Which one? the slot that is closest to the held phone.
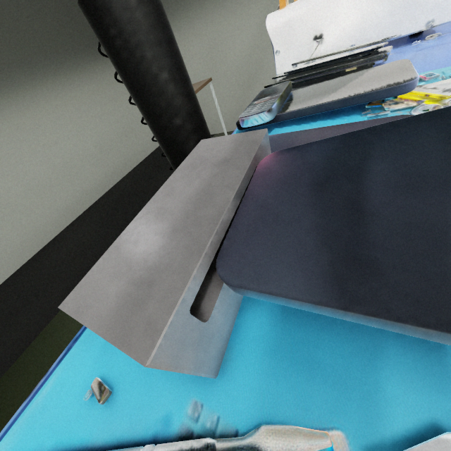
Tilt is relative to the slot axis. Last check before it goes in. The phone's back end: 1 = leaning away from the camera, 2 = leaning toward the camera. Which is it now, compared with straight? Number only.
2
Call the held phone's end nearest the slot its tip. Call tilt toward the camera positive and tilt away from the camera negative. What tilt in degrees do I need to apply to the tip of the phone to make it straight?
+7°
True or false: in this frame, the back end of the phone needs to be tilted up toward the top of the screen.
False
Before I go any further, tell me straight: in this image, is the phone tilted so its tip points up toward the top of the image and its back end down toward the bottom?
No
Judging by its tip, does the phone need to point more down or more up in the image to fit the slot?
up
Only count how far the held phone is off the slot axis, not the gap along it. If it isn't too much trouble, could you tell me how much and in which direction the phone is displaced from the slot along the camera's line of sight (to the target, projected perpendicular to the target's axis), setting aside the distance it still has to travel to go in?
2.5 mm away from the camera
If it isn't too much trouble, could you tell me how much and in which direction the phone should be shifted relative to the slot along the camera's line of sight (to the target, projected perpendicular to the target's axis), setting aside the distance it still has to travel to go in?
2.5 mm toward the camera
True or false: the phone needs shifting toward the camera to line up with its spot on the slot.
True
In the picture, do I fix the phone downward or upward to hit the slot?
Fix it downward in the picture.
